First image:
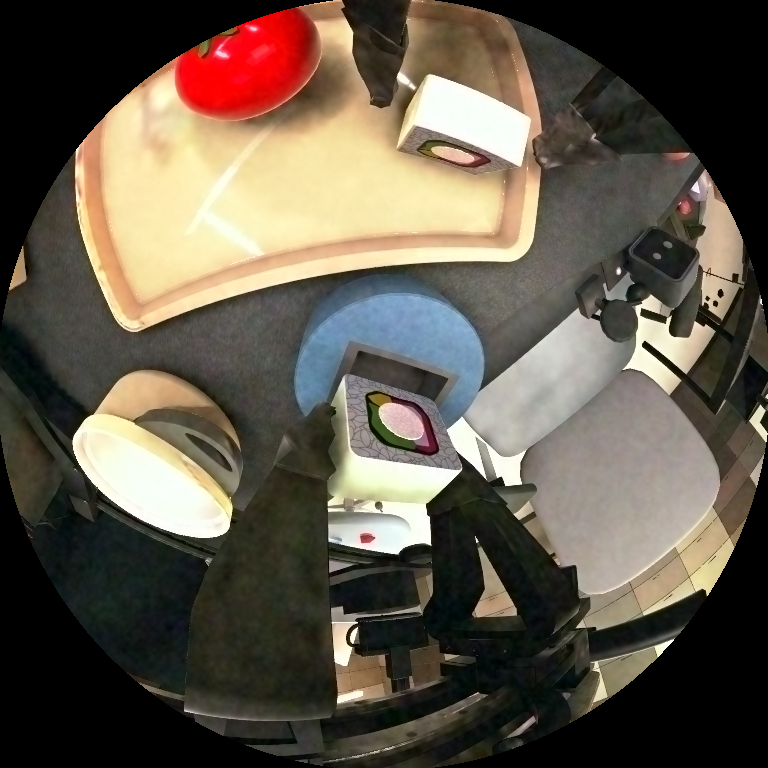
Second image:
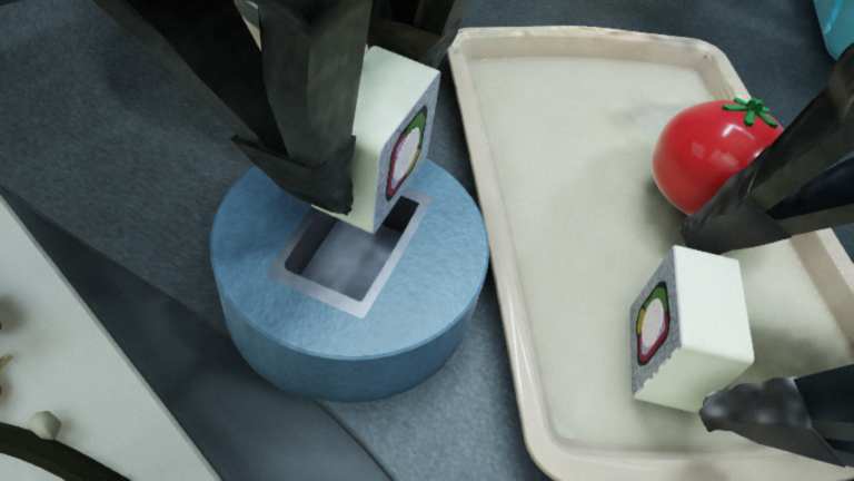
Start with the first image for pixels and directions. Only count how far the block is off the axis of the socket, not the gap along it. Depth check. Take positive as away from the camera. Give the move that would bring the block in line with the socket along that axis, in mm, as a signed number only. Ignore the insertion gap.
+5.4
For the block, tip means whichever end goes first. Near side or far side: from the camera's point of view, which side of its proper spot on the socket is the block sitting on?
Near side
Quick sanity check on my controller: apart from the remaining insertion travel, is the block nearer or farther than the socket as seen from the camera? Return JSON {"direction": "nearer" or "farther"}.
{"direction": "nearer"}
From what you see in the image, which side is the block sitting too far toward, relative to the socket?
The left
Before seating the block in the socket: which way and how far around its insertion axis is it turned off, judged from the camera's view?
clockwise 2°
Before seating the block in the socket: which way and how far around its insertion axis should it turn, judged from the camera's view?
counterclockwise 2°
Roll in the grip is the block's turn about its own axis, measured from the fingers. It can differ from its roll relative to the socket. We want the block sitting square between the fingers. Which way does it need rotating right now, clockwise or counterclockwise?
It needs rotating clockwise, by 5°.
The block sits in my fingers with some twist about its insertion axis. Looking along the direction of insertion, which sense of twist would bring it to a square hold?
Clockwise
